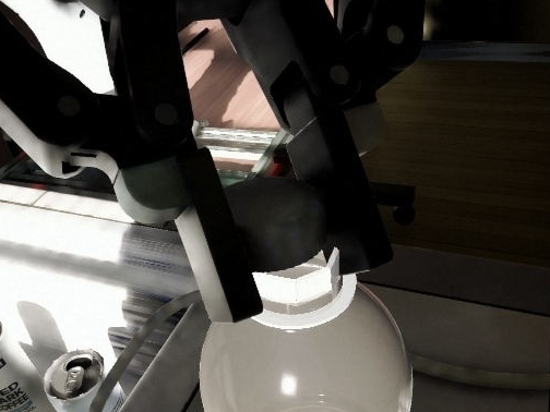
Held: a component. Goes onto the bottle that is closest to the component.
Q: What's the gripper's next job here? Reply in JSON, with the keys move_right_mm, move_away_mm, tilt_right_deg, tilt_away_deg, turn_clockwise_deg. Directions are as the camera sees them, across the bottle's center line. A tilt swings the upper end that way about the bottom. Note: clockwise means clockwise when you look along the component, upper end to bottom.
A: {"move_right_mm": 5.8, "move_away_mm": -2.5, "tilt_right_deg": -2, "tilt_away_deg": -7, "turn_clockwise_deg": 0}
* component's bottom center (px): (267, 240)
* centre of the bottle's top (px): (291, 249)
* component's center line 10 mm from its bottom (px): (263, 205)
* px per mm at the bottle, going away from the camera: 2.5
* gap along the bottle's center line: 2.0 mm
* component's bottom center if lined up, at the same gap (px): (291, 243)
